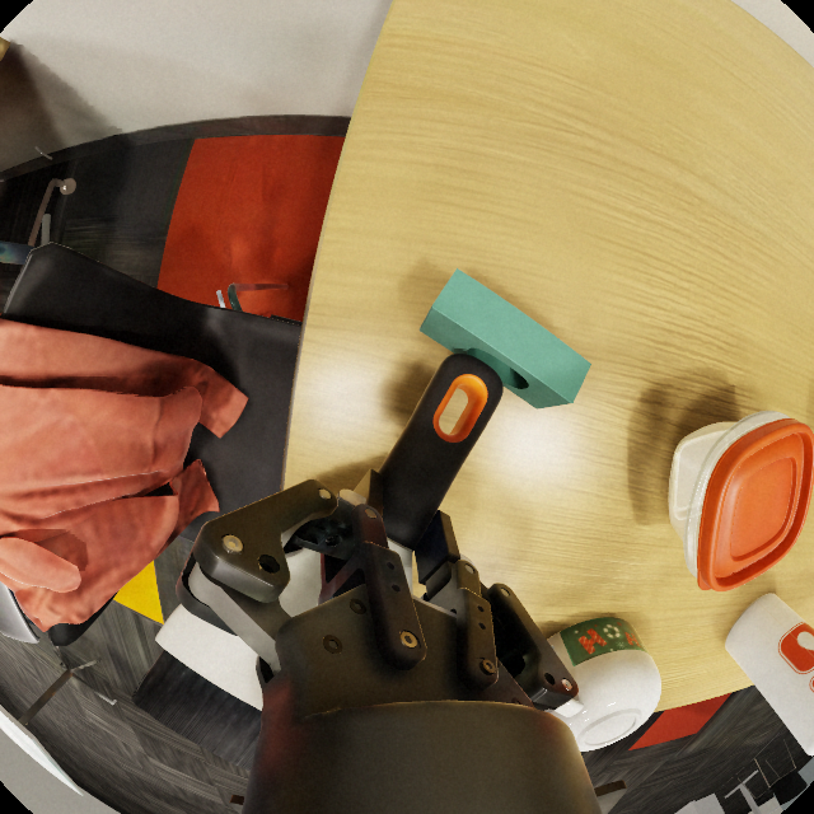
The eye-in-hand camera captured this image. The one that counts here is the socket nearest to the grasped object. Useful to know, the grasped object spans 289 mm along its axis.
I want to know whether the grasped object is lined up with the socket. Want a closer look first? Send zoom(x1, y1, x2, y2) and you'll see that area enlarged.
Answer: zoom(320, 310, 580, 570)
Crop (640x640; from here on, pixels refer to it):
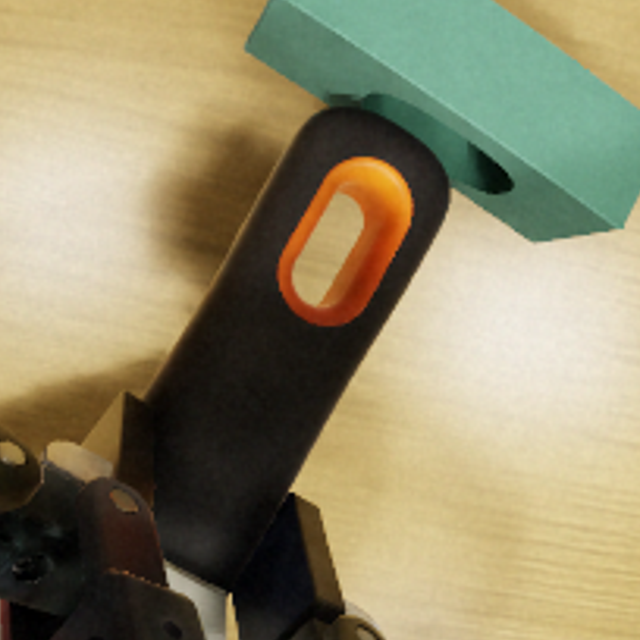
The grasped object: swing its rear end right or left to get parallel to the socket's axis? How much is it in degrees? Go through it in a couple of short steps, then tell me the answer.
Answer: Leading end at (396, 133)
50 mm back along its center line: (278, 330)
If it were straight, that would be at (279, 330)
The difference has a component of 0.4 px left
At about 4.79 px/mm, that's 0.4 / 4.79 = 0.1 mm
Its rear end leans asin(0.1 / 50) = 0° that way
Final answer: 0°
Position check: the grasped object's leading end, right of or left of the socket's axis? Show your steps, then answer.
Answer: Leading end at (396, 133), socket at (437, 144)
Gap along the axis ≈ 1.8 mm
Pushed straight in, it lands at (400, 126)
Its miss has a component of 40.7 px left
Scale that way ≈ 4.59 px/mm
Offset = 40.7 / 4.59 = 8.9 mm
Final answer: Left
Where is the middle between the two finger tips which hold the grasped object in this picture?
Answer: (192, 486)
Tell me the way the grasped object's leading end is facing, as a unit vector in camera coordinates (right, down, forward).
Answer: [0.53, -0.84, 0.13]
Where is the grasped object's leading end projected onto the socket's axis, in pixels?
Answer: (433, 151)
